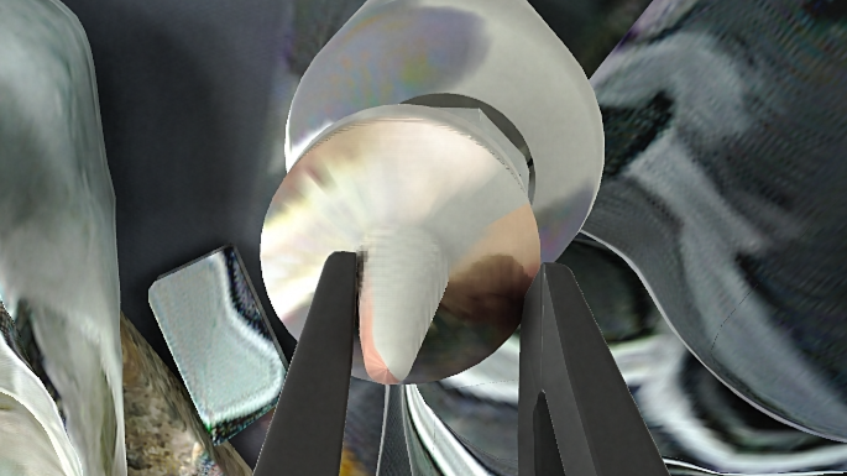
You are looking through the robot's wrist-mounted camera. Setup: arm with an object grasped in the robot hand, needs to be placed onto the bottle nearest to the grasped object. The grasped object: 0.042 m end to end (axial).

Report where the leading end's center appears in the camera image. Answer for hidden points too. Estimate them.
(403,227)

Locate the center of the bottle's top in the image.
(442,203)

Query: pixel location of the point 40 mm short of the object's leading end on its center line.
(388,360)

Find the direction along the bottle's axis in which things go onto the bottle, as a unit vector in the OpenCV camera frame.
[0.03, -0.31, 0.95]

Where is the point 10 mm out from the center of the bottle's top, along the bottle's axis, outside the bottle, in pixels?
(442,223)

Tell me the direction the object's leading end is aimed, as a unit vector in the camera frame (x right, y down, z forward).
[0.02, -0.29, 0.96]

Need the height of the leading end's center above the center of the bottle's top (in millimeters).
23 mm

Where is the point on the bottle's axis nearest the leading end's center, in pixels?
(441,255)

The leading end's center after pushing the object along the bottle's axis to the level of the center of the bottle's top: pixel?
(410,178)

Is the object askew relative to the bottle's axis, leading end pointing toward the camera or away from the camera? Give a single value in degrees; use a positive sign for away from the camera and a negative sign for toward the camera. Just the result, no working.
1

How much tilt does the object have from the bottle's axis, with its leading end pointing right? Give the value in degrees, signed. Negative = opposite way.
0

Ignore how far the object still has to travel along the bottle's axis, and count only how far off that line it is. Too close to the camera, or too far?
Too close.

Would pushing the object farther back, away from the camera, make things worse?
No
